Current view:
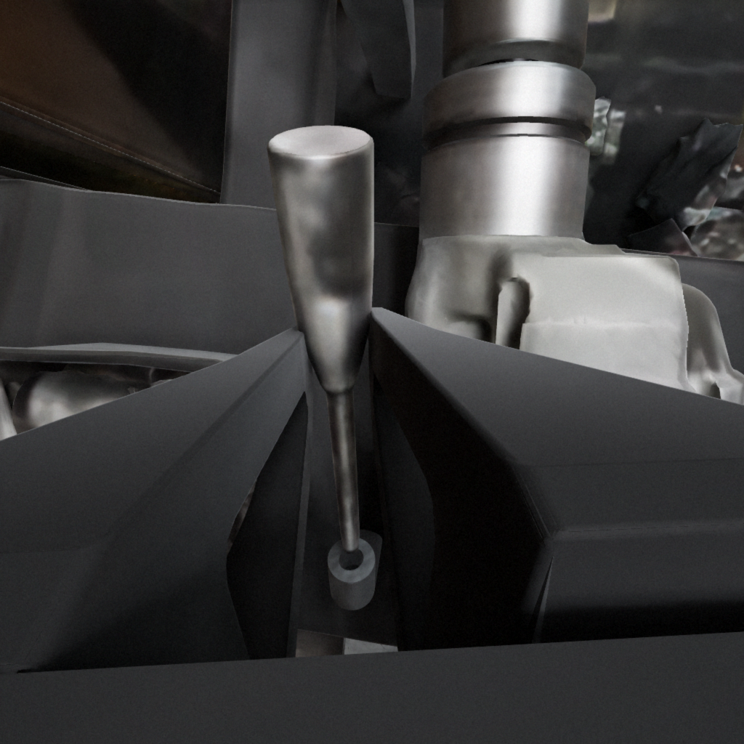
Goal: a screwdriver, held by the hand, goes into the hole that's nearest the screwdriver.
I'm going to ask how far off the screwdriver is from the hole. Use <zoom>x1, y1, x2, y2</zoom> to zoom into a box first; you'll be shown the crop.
<zoom>310, 490, 410, 590</zoom>
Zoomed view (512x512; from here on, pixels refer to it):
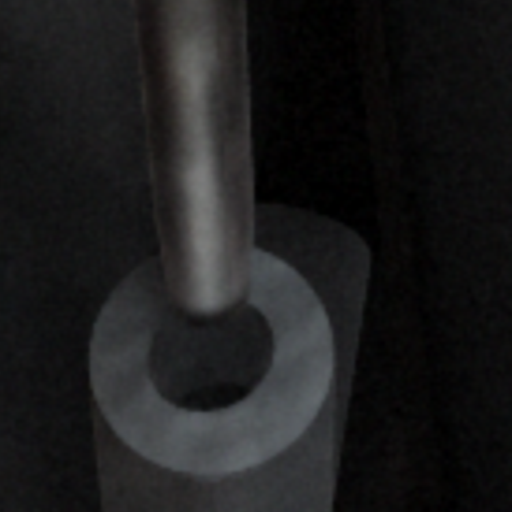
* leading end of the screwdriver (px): (211, 296)
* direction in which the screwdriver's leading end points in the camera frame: [0.00, 0.71, 0.70]
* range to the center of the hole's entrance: 16.1 cm
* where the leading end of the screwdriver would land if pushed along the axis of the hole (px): (211, 306)
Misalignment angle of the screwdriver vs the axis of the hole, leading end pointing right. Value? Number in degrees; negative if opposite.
1
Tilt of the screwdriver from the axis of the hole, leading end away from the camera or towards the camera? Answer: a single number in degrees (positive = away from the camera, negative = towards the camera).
3
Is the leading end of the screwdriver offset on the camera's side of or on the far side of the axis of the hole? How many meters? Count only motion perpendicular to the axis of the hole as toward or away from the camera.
far side, 0.003 m
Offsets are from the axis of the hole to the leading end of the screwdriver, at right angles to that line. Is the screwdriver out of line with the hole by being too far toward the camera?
No
